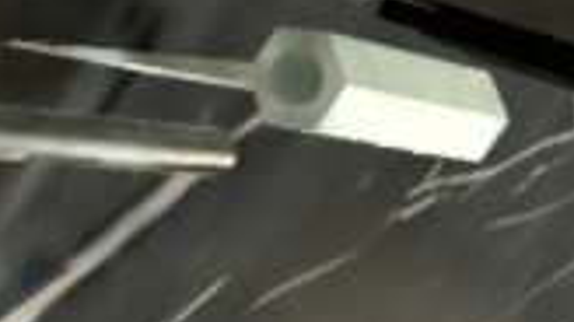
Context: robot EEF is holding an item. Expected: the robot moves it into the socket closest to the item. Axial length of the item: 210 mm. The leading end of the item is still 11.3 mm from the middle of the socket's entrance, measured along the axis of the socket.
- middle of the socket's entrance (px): (295, 78)
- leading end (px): (217, 152)
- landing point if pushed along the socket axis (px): (271, 161)
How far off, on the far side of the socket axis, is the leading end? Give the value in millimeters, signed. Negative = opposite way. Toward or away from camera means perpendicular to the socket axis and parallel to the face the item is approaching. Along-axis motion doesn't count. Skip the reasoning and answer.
+1
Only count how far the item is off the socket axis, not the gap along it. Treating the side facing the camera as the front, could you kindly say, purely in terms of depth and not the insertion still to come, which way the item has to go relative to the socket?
Toward the front
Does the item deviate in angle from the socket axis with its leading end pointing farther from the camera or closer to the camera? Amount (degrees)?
3° farther
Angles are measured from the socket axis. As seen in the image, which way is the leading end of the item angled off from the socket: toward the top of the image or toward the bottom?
top
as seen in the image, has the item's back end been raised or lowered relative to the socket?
it's been lowered.
